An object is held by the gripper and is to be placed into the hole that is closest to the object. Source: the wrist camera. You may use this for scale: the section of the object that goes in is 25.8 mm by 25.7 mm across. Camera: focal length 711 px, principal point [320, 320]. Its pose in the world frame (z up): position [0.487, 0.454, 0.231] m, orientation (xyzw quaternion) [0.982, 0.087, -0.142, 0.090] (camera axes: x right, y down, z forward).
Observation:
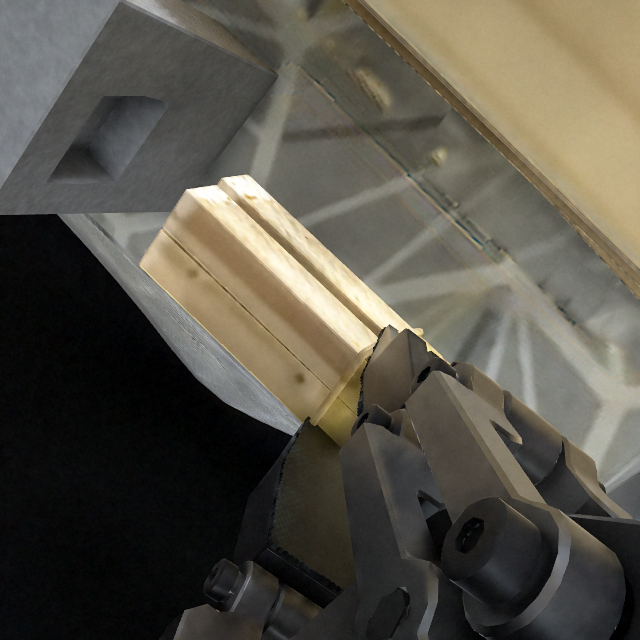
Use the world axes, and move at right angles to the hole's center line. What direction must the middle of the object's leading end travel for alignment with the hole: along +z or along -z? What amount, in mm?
-z, 6.9 mm
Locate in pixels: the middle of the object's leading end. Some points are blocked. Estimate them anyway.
[192, 216]
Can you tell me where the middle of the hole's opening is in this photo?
[111, 140]
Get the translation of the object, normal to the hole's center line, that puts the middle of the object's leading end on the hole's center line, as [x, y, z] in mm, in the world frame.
[-1.5, -2.4, -6.9]
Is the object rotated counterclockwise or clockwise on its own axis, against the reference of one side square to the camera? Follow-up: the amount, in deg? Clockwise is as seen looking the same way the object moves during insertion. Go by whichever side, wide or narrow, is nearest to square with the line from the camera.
counterclockwise, 27°
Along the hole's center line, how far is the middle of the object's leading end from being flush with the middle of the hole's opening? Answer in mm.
32.5 mm
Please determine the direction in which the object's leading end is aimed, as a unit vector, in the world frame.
[-0.85, 0.53, 0.00]
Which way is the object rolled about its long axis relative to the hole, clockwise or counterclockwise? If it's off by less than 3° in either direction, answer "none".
counterclockwise
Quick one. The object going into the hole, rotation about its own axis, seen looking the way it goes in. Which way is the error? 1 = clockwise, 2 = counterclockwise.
2
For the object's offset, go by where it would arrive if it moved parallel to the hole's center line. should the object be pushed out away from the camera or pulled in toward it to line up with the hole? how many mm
pushed out away from the camera, 7.4 mm
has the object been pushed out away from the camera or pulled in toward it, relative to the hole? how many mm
pulled in toward the camera, 7.4 mm
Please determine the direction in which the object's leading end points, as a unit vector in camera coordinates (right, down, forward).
[-0.72, -0.68, 0.12]
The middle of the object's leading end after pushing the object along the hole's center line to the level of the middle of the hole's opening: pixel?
[101, 129]
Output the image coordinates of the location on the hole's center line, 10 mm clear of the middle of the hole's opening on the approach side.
[138, 166]
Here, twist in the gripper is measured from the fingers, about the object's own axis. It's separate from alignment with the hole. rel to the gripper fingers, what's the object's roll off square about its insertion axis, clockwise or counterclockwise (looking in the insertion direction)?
counterclockwise
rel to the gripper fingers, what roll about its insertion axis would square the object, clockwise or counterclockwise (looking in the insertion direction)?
clockwise
